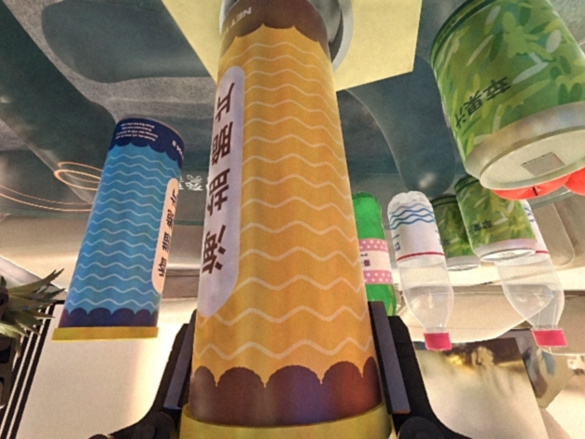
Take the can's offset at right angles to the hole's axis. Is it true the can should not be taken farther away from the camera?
Yes

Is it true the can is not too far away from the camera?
No

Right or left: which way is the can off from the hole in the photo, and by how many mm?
Left, 7.7 mm

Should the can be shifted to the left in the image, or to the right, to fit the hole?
It should be shifted to the right.
